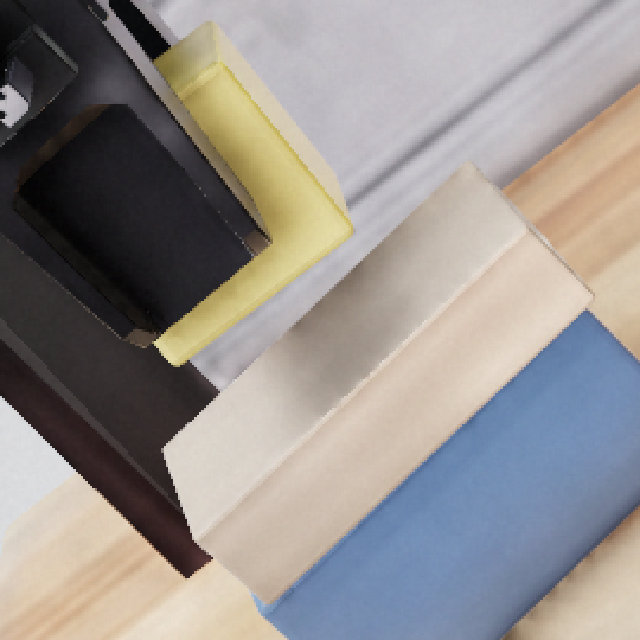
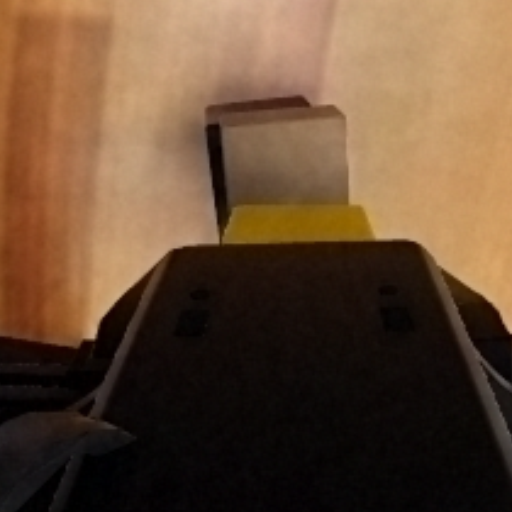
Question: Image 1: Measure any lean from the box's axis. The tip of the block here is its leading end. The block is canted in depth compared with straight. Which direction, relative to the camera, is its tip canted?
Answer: Toward the camera

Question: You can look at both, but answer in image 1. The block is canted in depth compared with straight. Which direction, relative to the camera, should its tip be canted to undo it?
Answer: Away from the camera

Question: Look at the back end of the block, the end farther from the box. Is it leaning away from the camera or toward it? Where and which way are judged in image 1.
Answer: Away

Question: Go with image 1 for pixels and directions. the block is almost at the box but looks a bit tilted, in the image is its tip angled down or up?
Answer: its tip is angled down.

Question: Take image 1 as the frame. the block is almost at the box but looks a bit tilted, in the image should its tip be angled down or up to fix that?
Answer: its tip should be angled up.

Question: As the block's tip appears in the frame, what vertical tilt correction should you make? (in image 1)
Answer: Tip tilted up
